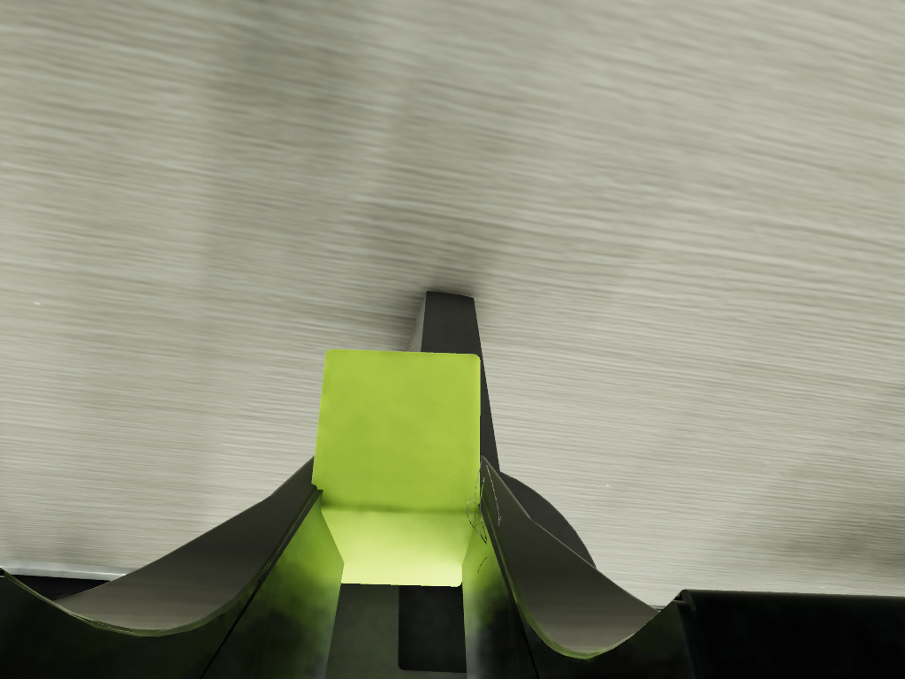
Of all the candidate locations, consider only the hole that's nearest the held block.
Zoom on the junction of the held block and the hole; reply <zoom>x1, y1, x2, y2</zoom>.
<zoom>150, 139, 690, 679</zoom>
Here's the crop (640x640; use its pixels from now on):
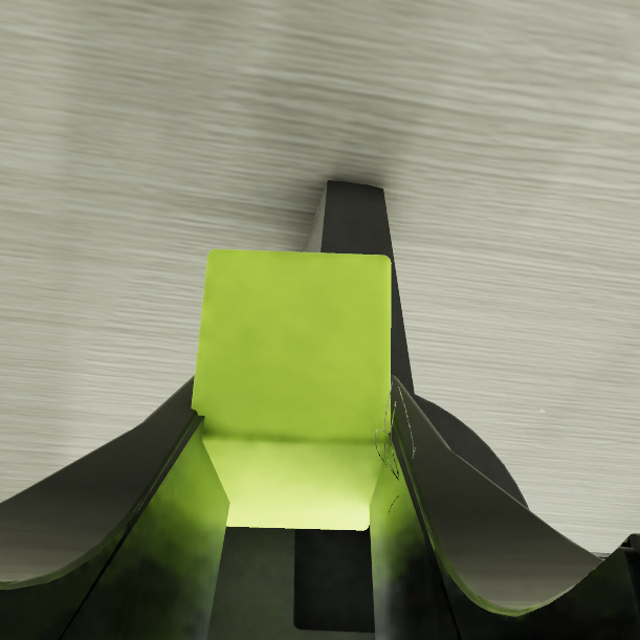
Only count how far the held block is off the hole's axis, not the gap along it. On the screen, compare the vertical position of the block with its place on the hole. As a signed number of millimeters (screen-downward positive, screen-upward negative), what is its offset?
-5.5 mm
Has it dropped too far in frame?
No
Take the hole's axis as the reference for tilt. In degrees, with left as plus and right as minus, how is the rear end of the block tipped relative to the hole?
+12°
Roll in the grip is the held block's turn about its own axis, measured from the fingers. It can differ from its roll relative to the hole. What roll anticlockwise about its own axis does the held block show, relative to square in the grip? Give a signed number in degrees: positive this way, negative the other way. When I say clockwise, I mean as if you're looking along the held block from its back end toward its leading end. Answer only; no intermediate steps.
0
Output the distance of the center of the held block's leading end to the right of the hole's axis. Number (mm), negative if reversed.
-20.0
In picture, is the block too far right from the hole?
No
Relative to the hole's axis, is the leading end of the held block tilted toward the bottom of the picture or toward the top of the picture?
up
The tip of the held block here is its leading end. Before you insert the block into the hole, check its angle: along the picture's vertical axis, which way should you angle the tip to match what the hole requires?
Down
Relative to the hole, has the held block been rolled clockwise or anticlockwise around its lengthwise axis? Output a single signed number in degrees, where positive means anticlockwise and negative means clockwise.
-1
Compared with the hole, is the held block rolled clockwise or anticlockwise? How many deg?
clockwise, 1°
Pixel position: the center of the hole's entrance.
(367, 550)
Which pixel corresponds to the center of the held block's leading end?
(299, 452)
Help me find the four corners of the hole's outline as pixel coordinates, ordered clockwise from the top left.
(295, 470), (432, 481), (444, 636), (293, 629)
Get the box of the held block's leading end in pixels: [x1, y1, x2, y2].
[222, 378, 371, 531]
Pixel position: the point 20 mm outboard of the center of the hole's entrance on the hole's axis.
(397, 513)
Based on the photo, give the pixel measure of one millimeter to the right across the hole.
4.9
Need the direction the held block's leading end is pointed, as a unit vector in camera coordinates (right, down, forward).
[-0.04, 0.48, 0.88]
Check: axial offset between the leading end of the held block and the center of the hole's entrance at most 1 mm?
no
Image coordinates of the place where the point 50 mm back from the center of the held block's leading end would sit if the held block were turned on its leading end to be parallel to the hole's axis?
(379, 295)
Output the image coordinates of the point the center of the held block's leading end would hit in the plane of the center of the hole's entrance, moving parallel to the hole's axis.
(268, 513)
